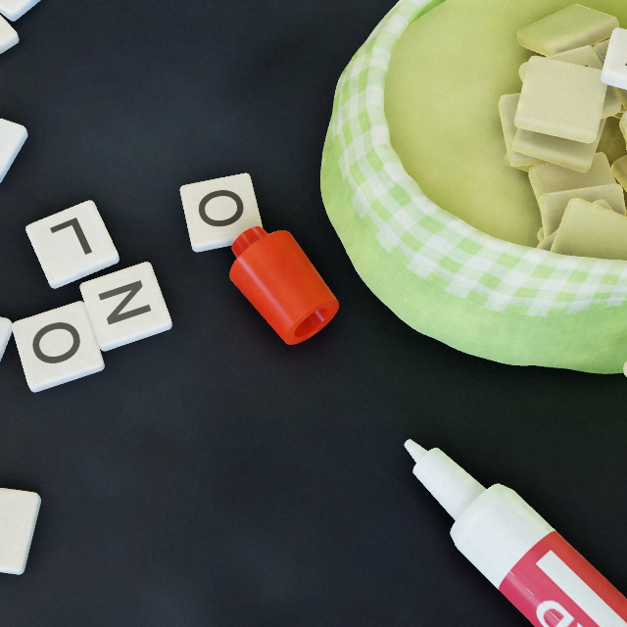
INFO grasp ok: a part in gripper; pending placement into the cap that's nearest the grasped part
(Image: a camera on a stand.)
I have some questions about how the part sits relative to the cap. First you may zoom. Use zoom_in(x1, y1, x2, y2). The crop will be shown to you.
zoom_in(220, 220, 580, 580)
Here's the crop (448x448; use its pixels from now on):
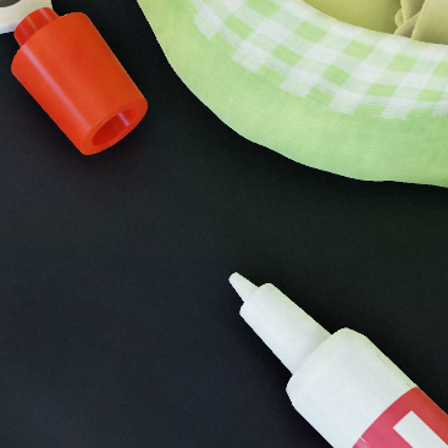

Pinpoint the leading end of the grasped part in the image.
(232, 275)

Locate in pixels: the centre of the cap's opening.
(114, 127)

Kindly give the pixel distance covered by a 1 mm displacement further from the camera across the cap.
1.7

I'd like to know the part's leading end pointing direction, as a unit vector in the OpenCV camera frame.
[-0.66, -0.63, 0.41]

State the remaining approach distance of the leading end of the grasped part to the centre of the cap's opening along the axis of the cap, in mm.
36.9 mm

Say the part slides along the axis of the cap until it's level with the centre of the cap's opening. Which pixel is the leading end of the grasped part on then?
(116, 127)

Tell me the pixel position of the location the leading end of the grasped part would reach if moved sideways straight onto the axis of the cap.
(230, 276)

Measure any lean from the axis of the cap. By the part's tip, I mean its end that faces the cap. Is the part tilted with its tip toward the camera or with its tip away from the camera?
It's tilted 4° with its tip away from the camera.

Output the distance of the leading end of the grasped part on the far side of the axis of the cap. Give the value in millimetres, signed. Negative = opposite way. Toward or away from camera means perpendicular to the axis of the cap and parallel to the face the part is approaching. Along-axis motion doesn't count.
0.7
